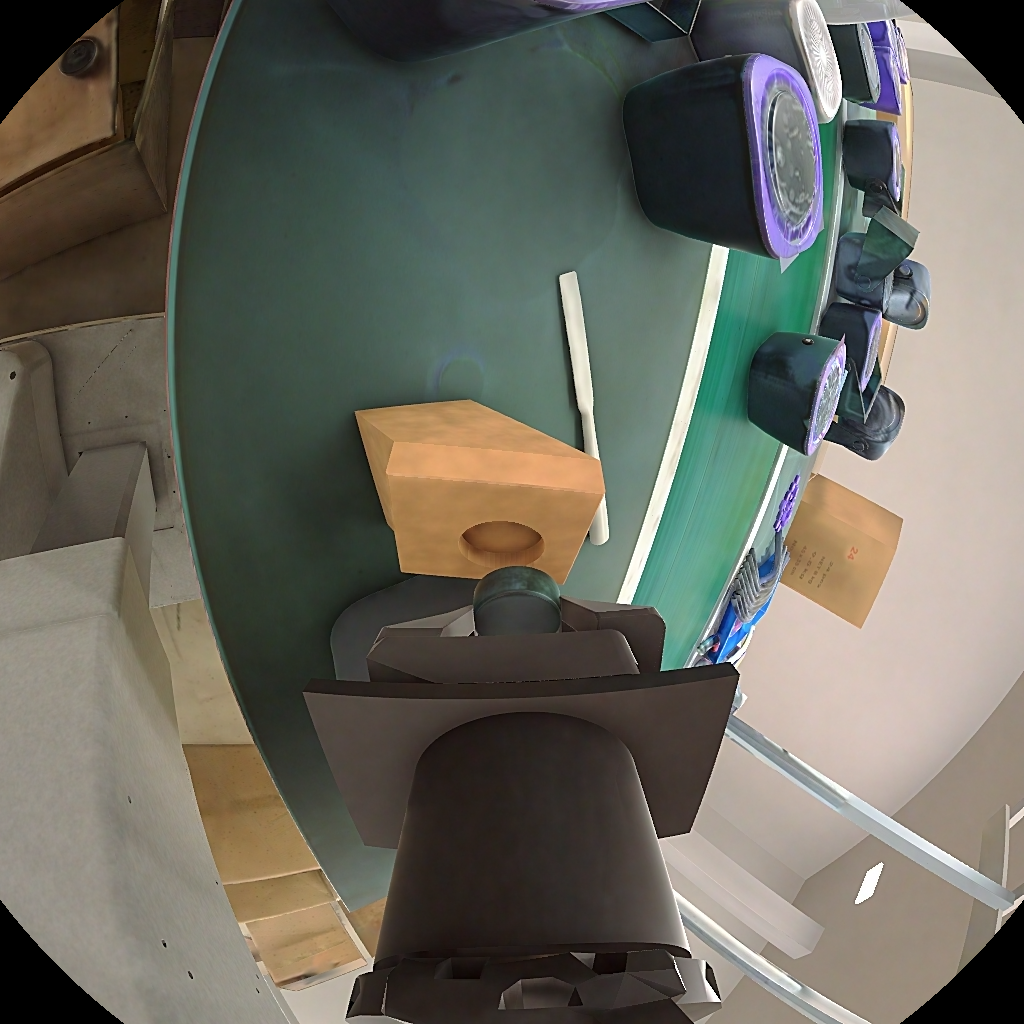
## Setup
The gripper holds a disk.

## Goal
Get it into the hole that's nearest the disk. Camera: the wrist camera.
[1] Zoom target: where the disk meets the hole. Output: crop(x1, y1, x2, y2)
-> crop(390, 470, 610, 690)
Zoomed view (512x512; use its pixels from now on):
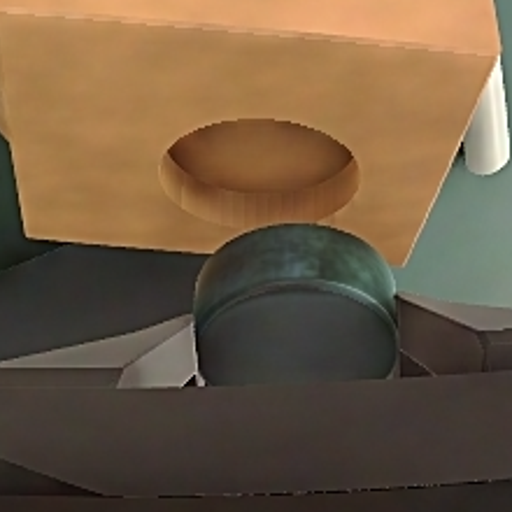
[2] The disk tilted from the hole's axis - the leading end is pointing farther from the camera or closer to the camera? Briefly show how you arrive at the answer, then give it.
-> If it were straight, the disk would be seen about 63° from end-on
It's seen about 47° from end-on
Its back end leans 63 - 47 = 16° closer to the camera, so its leading end points farther from the camera
Final answer: Farther
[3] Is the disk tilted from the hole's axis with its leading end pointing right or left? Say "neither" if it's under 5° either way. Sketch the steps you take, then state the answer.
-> Leading end at [295, 295]
10 mm back along its center line: [296, 334]
If it were straight, that would be at [294, 342]
The difference has a component of 1.0 px right
At about 5.37 px/mm, that's 1.0 / 5.37 = 0.2 mm
Its back end leans asin(0.2 / 10) = 1° that way, so its leading end points left
Final answer: neither
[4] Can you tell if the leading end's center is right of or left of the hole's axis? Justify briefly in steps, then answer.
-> Leading end at [295, 295], hole at [259, 179]
Gap along the axis ≈ 23.0 mm
Pushed straight in, it lands at [295, 194]
Its miss has a component of 36.7 px right
Scale that way ≈ 4.95 px/mm
Offset = 36.7 / 4.95 = 7.4 mm
Final answer: Right
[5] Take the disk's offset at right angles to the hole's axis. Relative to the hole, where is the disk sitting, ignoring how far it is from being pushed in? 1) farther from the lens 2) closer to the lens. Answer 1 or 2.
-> 1
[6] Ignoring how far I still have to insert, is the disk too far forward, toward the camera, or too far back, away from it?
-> It's too far back.
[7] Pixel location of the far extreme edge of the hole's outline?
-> [259, 230]
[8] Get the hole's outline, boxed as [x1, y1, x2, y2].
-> [158, 119, 359, 230]
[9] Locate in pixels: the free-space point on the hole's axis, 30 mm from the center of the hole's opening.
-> [255, 314]
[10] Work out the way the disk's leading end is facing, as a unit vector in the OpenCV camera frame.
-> [-0.01, -0.58, 0.81]
